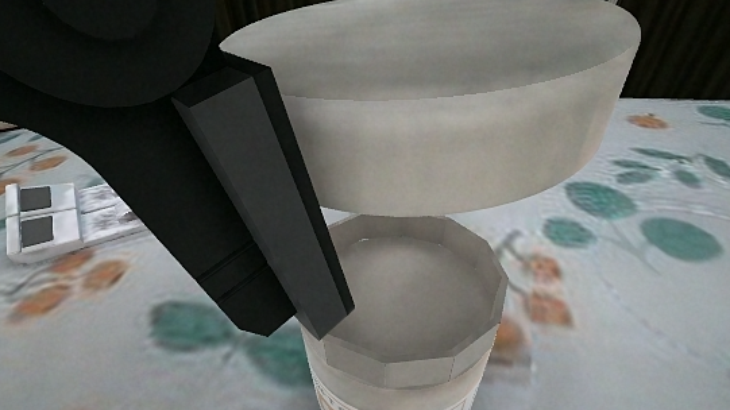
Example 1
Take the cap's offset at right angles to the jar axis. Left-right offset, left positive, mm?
-0.6 mm

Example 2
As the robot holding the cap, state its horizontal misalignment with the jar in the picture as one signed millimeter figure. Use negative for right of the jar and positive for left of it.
-0.6 mm

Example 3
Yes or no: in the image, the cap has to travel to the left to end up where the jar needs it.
Yes

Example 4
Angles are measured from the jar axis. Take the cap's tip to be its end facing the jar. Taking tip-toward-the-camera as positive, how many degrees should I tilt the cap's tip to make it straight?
3 degrees

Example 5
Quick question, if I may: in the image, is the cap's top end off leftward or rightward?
It is off 2° leftward.

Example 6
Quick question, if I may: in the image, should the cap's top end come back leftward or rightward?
It should come back 2° rightward.
